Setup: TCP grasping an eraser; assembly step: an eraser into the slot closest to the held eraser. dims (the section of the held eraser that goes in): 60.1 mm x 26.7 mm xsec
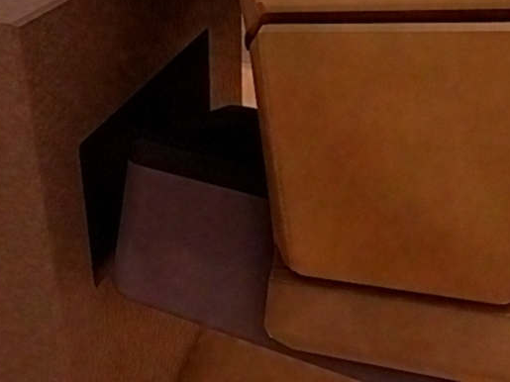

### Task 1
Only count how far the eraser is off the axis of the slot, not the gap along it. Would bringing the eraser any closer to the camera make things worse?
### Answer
No
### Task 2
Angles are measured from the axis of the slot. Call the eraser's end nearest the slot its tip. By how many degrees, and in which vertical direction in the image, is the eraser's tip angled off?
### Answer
4° up
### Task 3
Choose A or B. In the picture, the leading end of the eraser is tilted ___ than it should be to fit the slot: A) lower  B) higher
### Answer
B
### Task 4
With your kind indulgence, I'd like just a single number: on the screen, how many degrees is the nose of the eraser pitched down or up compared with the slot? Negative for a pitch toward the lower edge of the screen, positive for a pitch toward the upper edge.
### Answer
+4°
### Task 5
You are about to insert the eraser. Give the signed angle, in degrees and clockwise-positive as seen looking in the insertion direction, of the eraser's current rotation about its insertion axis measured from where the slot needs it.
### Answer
+18°
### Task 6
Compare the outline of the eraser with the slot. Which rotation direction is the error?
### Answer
Clockwise
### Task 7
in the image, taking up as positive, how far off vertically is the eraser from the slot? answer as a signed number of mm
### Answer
-7.6 mm
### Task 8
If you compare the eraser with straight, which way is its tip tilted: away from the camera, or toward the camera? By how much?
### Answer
Toward the camera, 2 degrees
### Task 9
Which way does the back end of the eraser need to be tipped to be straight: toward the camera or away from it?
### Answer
The back end needs to be tipped toward the camera.
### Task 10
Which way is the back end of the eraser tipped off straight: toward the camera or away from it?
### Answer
The back end is tipped away from the camera.
